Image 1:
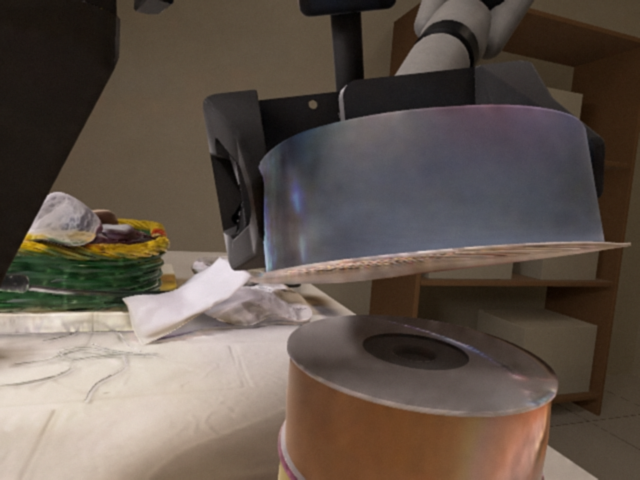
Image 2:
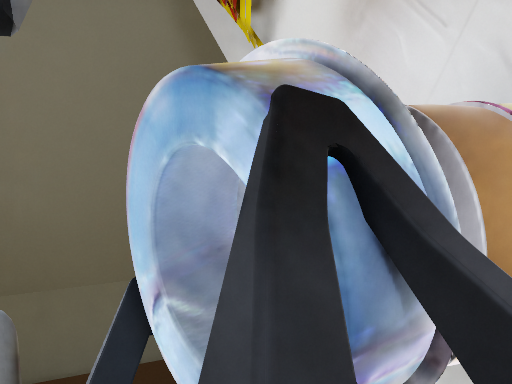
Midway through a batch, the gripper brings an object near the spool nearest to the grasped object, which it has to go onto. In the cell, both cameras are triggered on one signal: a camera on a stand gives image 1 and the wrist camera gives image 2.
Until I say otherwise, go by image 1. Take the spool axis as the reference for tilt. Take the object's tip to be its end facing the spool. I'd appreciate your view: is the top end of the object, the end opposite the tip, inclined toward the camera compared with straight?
No
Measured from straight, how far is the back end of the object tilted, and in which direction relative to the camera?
10°, away from the camera
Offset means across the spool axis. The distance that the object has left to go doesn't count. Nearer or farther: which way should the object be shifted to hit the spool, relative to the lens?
Farther
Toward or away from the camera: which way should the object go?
Away from the camera
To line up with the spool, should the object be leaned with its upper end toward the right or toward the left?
Its upper end should be leaned toward the right.
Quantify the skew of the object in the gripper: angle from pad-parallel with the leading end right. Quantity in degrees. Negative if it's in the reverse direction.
-2
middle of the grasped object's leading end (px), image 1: (419, 271)
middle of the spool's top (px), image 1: (414, 349)
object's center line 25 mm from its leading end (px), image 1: (408, 177)
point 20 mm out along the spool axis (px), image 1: (421, 276)
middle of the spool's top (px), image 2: (380, 237)
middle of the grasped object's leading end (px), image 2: (303, 230)
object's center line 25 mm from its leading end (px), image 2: (218, 255)
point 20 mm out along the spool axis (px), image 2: (312, 245)
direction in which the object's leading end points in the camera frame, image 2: [0.78, -0.17, 0.60]
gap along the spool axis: 21.8 mm
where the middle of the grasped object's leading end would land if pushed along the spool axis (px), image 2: (378, 223)
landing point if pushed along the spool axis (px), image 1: (412, 353)
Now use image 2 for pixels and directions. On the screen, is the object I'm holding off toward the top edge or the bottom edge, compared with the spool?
top
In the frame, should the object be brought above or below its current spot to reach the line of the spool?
Below
